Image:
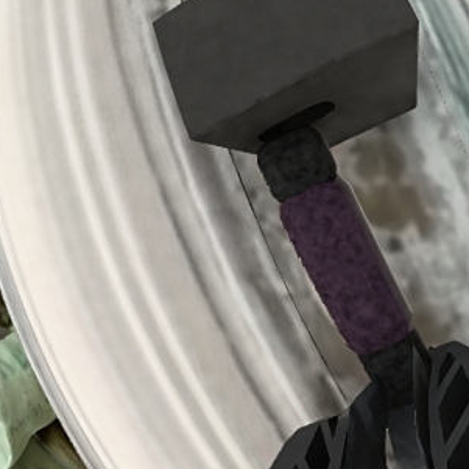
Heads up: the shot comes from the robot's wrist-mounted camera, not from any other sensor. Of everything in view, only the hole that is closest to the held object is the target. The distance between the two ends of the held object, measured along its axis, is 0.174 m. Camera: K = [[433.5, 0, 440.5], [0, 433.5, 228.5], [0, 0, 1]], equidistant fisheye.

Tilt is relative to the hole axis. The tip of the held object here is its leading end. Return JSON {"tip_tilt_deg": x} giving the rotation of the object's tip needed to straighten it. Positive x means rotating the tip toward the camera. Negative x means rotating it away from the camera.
{"tip_tilt_deg": -7}
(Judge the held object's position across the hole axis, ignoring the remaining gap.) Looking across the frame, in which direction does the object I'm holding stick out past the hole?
To the left.
